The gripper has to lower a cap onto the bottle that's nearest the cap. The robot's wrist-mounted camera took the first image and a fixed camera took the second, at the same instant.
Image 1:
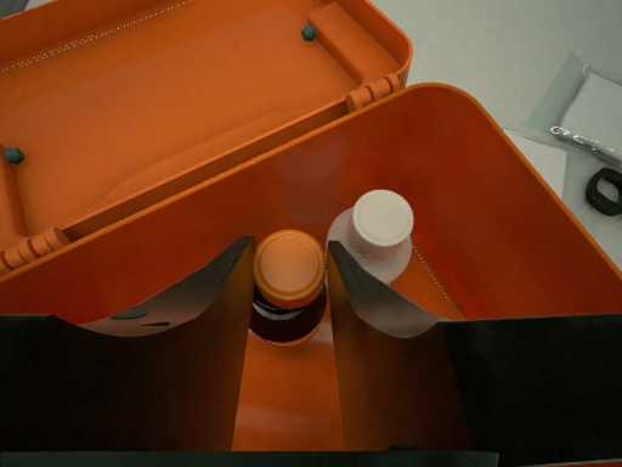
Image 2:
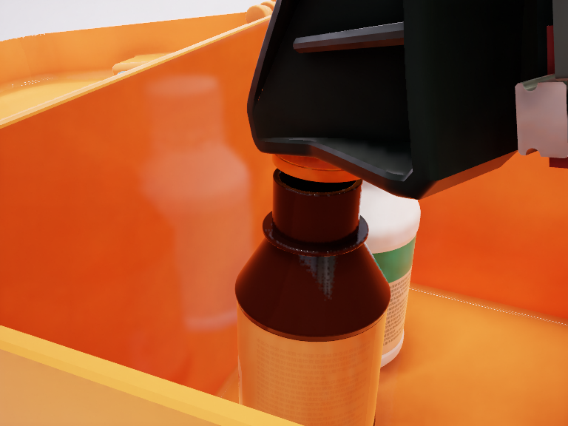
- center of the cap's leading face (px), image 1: (290, 273)
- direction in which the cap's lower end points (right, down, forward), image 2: [-0.03, 0.88, 0.48]
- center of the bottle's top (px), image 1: (278, 281)
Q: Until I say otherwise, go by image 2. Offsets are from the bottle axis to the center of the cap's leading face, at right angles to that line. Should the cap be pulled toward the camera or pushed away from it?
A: pulled
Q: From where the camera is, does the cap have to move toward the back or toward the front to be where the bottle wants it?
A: front
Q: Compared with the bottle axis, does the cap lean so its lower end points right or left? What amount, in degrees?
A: 0°
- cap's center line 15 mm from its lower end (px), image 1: (289, 264)
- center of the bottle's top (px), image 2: (317, 175)
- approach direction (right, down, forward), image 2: [-0.02, 0.89, 0.47]
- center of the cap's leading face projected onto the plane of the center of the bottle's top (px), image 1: (290, 274)
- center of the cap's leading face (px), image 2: (325, 159)
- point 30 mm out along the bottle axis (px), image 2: (323, 62)
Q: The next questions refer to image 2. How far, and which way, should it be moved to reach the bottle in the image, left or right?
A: 1.8 mm left
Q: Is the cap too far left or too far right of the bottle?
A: right
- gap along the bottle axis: 2.2 mm
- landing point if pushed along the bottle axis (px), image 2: (324, 167)
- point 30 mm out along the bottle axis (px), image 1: (273, 262)
